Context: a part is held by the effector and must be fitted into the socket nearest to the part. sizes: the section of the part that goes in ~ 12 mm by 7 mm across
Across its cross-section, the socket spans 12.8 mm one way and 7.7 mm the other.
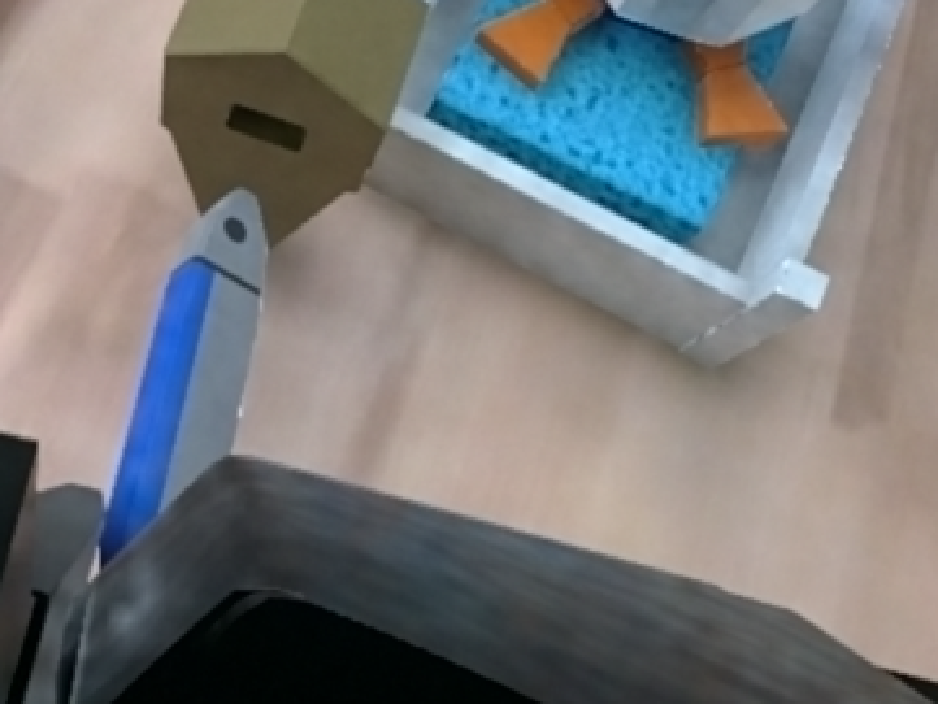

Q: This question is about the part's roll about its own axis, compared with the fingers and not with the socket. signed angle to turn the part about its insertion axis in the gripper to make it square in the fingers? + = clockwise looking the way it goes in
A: -22°
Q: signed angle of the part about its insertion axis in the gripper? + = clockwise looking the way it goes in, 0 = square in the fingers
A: +22°
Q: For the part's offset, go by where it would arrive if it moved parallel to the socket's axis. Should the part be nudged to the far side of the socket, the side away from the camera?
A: Yes
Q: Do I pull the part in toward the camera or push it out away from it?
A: Push it out away from the camera, 5.7 mm.
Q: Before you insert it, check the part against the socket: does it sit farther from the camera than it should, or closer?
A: Closer
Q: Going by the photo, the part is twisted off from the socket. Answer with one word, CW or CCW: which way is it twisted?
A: CW
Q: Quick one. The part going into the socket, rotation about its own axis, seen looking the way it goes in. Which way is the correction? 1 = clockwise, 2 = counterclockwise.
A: 2
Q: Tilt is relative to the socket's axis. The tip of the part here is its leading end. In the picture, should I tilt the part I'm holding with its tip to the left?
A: No
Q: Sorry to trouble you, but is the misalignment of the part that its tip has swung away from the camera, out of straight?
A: Yes
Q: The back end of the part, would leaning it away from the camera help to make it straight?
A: Yes
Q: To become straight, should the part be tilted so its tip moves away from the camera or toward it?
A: It should be tilted so its tip moves toward the camera.
